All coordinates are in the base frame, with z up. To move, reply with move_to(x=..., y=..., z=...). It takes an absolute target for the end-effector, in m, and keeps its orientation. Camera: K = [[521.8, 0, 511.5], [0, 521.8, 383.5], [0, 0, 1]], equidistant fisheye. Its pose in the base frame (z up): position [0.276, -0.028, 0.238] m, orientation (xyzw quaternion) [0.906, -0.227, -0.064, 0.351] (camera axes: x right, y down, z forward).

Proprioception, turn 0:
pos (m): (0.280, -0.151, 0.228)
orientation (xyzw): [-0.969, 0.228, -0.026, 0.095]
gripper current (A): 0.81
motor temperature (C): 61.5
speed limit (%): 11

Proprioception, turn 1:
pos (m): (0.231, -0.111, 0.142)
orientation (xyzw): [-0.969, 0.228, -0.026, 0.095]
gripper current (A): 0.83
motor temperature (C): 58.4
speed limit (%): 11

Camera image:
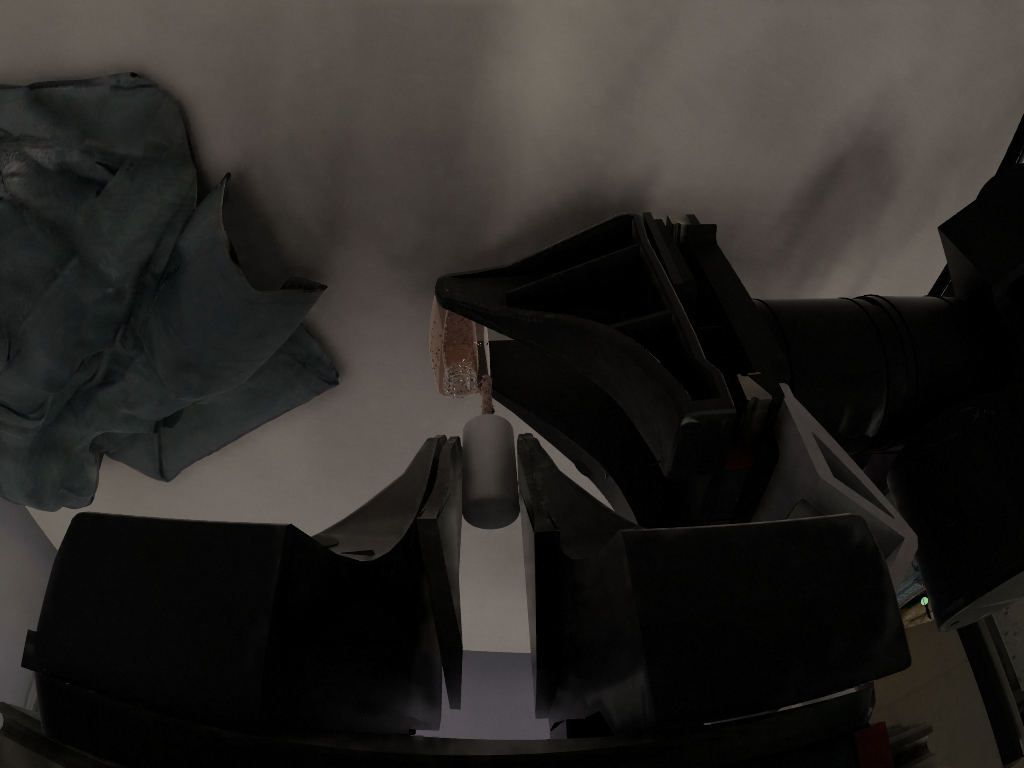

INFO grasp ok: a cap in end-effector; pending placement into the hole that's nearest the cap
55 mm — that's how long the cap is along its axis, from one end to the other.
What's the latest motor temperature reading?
58.4 C
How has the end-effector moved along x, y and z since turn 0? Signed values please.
(-0.049, 0.040, -0.086)
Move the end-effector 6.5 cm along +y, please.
move_to(x=0.231, y=-0.046, z=0.142)
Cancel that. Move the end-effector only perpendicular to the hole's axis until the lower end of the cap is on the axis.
move_to(x=0.219, y=-0.114, z=0.142)
